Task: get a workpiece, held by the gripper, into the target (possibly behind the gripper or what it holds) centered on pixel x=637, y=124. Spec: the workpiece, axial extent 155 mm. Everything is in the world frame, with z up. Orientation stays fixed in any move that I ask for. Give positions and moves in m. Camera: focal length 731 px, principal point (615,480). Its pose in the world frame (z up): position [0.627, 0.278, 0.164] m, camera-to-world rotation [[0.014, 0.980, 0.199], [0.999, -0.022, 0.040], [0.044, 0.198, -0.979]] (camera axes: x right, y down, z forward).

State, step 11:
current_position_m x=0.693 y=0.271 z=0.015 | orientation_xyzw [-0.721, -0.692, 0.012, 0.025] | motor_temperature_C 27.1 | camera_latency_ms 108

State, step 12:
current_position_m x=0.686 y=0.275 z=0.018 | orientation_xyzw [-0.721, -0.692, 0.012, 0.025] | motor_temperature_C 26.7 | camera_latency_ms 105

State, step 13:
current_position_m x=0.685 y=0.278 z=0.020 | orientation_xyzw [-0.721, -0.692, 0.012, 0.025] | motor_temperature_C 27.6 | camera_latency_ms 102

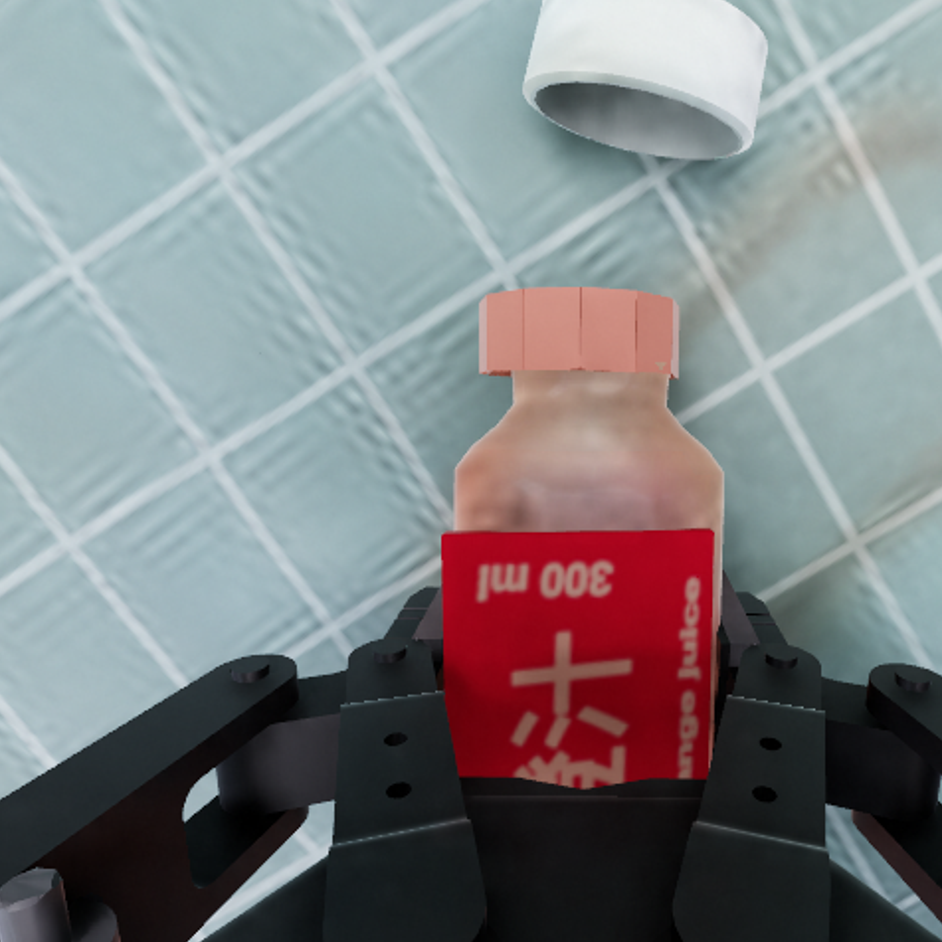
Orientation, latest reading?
[-0.721, -0.692, 0.012, 0.025]
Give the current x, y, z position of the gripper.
x=0.685 y=0.278 z=0.020
